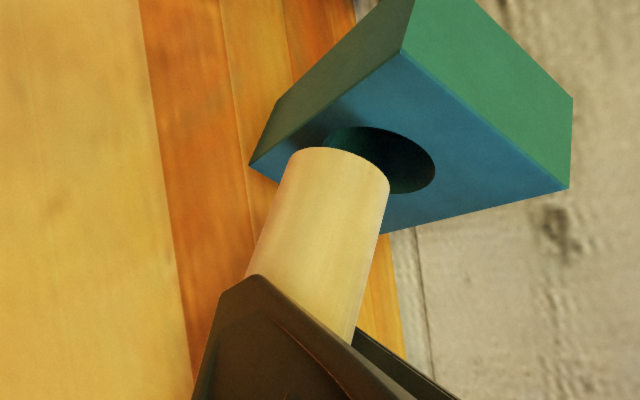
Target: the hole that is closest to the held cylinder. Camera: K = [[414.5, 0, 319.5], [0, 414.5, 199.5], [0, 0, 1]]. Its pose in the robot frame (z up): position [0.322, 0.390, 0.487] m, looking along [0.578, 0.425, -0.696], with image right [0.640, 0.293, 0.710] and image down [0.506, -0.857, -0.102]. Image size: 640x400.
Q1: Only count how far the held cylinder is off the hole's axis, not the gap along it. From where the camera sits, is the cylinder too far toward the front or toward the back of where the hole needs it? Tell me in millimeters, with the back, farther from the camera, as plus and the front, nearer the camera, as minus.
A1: -3.0 mm
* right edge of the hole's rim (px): [432, 180]
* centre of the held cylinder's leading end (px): [338, 176]
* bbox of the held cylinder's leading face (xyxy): [289, 145, 390, 202]
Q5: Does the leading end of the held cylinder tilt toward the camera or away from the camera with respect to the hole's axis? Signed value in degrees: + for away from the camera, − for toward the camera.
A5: -1
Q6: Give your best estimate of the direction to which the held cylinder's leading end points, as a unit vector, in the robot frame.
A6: [-0.02, 1.00, 0.01]
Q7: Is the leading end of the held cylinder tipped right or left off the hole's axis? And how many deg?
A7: left, 1°
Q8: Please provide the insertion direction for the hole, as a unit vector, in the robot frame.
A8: [0.00, 1.00, 0.00]
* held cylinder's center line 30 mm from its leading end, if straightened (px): [305, 277]
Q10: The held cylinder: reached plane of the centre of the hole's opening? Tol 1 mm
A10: no
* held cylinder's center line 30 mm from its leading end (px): [306, 278]
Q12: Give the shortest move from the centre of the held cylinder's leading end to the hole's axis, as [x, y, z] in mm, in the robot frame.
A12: [8.7, 0.0, 4.2]
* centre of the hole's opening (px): [376, 163]
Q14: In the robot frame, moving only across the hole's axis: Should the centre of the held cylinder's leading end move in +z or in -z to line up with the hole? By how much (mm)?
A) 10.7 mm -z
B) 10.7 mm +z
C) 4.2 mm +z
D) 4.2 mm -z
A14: C
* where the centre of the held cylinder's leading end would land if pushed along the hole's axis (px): [347, 149]
